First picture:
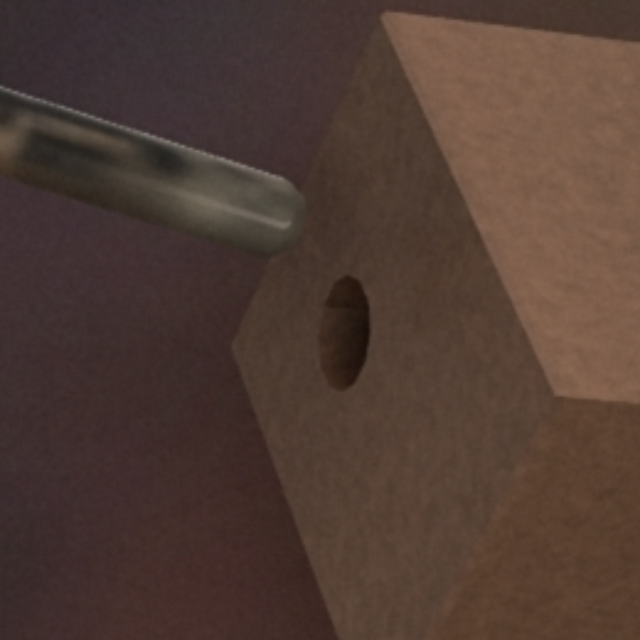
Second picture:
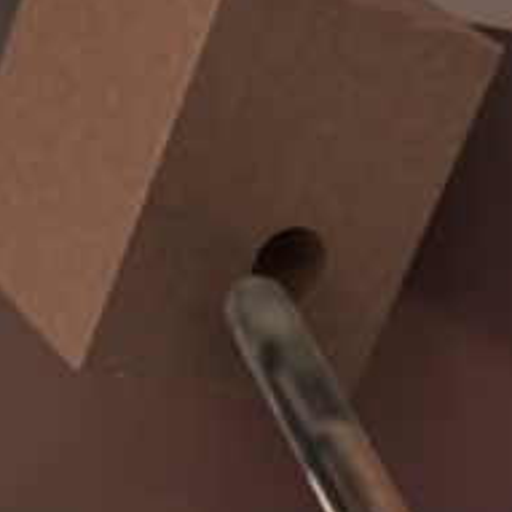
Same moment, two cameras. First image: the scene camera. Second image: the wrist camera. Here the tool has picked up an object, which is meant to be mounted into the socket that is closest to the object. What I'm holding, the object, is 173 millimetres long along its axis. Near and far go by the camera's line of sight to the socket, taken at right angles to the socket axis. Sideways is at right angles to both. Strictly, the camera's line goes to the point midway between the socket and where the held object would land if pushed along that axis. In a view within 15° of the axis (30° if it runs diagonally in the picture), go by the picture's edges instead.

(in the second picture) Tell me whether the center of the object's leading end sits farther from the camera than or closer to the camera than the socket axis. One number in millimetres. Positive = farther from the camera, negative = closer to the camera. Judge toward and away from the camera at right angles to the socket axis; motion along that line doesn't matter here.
-10.1
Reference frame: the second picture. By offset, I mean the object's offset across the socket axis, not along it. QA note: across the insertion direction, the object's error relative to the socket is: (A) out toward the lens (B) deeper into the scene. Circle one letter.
A
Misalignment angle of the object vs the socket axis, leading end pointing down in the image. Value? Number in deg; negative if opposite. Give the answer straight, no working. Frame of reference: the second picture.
-13
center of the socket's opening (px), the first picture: (344, 333)
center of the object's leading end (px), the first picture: (293, 225)
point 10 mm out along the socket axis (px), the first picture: (247, 324)
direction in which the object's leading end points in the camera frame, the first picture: [0.93, 0.29, 0.25]
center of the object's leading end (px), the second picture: (249, 293)
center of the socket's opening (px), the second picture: (288, 266)
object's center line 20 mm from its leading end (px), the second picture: (307, 401)
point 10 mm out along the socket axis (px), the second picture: (329, 302)
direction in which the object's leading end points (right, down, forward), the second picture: [-0.37, -0.69, 0.62]
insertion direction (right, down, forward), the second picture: [-0.53, -0.53, 0.66]
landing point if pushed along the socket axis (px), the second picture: (212, 259)
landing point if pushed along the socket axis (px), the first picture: (384, 234)
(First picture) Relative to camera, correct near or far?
Far
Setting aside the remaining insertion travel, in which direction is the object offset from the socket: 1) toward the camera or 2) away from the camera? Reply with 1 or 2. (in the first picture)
1
